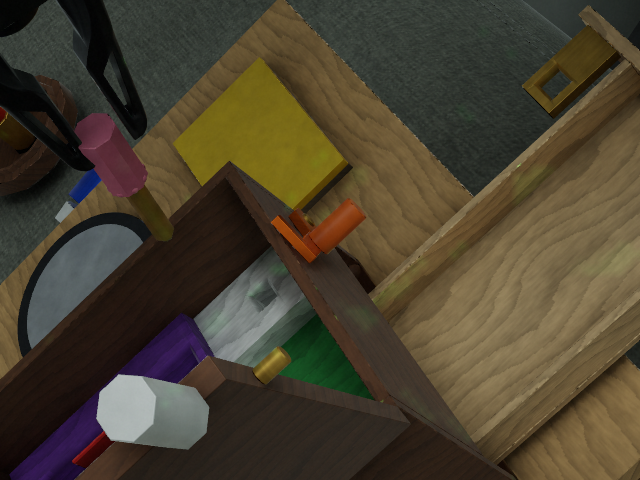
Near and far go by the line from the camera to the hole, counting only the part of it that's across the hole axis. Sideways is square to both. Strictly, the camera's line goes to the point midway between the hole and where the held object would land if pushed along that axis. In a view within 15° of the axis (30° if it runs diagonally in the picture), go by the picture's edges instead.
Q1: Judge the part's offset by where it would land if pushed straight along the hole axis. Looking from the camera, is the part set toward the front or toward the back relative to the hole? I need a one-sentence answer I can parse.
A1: It is set toward the front.

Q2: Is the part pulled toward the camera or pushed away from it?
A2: pulled

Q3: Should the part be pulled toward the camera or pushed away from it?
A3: pushed

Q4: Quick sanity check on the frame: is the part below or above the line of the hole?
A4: Below

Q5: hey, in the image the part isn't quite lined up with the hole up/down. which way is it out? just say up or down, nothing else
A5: down

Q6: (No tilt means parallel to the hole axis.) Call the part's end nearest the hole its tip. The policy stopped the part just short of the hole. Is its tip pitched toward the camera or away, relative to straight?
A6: Its tip is pitched away from the camera.

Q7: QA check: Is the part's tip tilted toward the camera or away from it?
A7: The tip is tilted 10° away from the camera.

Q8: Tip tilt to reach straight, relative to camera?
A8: 10° toward the camera.

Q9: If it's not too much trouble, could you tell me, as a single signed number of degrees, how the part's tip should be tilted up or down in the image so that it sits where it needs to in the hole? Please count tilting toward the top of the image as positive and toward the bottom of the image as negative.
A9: +13°
